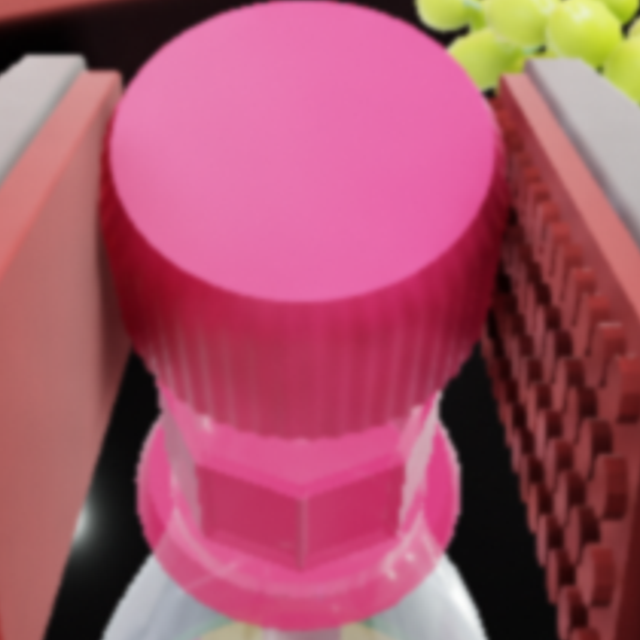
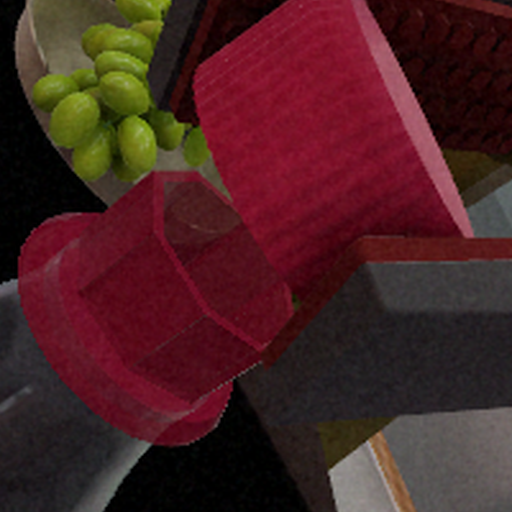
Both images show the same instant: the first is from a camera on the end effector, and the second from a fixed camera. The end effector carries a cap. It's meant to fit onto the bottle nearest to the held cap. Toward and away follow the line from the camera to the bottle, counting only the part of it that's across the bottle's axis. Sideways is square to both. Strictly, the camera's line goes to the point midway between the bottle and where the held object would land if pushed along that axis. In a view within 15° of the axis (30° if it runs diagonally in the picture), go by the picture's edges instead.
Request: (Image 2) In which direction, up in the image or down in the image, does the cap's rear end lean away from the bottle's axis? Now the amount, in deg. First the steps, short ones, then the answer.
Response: Leading end at (284, 203)
10 mm back along its center line: (365, 154)
If it were straight, that would be at (359, 147)
The difference has a component of 8.0 px down in the image
At about 10.35 px/mm, that's 8.0 / 10.35 = 0.8 mm
Its rear end leans asin(0.8 / 10) = 5° that way, so its leading end points up in the image
Answer: Down, 5°

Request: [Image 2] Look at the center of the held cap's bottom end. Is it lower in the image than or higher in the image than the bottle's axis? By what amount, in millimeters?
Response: Higher, 1.5 mm

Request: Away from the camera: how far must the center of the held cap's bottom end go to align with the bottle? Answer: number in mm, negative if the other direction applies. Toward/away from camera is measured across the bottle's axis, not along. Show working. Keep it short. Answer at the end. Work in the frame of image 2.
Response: Image 2: leading end at (284, 203), bottle at (230, 260)
Image 1: leading end at (304, 278), bottle at (300, 378)
Let g be the gap along the axis, d the offset away from image 2's camera, and s the offset downward in image 2
s ≈ -1.5 mm
In image 2 it looks 8.4 mm out along the axis: 0.9 g + 0.43 d = 8.4
In image 1 it looks 8.2 mm out along the axis: 0.62 g - 0.66 d - 0.44 s = 8.2
Solving: g = 10.2 mm, d = -1.8 mm
Answer: 1.8

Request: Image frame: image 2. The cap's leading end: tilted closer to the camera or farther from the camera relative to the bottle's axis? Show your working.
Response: If it were straight, the cap would be seen about 70° from end-on
It's seen about 75° from end-on
Its rear end leans 75 - 70 = 5° farther from the camera, so its leading end points closer to the camera
Answer: Closer

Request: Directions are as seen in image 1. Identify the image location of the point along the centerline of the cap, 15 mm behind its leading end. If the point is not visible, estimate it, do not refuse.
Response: (302, 151)

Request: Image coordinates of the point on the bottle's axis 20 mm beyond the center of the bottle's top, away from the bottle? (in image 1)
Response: (302, 211)

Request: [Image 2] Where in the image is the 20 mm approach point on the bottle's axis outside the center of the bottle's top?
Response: (369, 159)

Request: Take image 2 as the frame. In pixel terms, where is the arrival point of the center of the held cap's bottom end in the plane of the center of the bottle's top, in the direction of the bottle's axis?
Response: (216, 253)

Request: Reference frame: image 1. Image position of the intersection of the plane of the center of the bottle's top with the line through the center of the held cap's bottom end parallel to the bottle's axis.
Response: (303, 357)

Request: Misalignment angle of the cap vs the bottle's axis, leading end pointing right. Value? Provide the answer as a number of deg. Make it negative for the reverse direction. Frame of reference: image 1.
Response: 1

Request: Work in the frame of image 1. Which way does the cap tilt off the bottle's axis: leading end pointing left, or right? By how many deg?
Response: Right, 1°
